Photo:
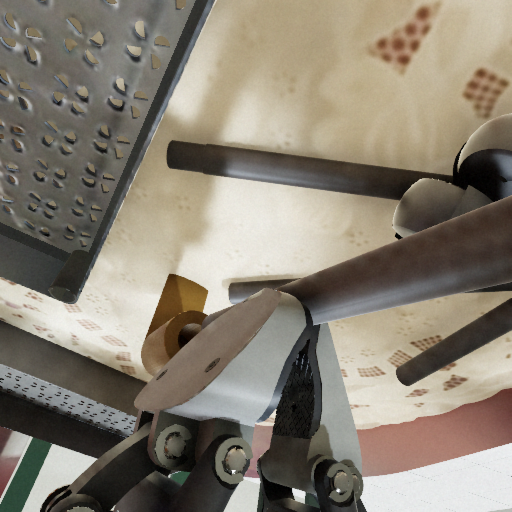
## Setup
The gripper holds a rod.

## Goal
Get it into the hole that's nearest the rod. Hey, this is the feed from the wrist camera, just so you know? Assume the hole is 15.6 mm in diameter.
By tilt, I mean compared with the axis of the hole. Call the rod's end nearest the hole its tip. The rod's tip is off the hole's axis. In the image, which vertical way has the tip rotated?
Up
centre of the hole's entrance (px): [194, 339]
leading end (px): [216, 329]
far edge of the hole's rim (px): [208, 333]
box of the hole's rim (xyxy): [177, 323, 209, 357]
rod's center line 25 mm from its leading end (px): [242, 321]
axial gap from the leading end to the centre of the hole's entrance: 24.5 mm
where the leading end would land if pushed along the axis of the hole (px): [197, 338]
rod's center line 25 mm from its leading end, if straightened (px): [240, 317]
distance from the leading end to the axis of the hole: 1.6 mm
